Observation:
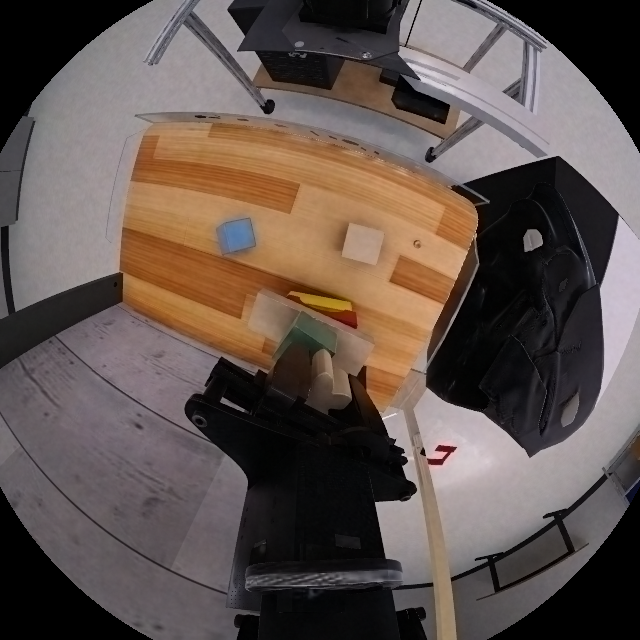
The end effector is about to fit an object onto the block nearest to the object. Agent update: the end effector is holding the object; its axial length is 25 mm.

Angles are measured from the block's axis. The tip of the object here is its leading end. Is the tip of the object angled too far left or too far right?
Too far left
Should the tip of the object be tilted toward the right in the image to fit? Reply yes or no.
yes
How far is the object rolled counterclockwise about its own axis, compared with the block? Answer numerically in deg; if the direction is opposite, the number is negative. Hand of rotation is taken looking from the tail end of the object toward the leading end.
-19
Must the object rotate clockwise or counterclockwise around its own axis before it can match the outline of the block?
Counterclockwise
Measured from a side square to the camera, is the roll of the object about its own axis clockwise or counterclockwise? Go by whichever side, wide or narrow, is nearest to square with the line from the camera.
Counterclockwise
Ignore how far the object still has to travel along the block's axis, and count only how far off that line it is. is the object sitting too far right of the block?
yes
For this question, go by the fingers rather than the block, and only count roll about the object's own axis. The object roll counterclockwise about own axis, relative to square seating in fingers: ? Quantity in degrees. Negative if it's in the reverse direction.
-19
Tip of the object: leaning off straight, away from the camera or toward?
Away
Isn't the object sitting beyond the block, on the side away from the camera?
Yes
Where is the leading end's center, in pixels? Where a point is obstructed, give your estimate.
[319, 373]
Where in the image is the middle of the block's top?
[302, 357]
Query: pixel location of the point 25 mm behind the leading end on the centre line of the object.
[320, 400]
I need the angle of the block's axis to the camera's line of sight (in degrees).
31 degrees
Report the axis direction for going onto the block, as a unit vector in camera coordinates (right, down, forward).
[0.11, -0.35, 0.93]
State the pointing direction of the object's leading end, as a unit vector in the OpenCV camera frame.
[-0.02, -0.34, 0.94]
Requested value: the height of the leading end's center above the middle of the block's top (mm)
9 mm
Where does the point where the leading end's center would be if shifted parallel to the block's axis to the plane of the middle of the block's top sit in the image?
[321, 365]
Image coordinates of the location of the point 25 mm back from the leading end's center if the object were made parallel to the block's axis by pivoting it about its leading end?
[313, 401]
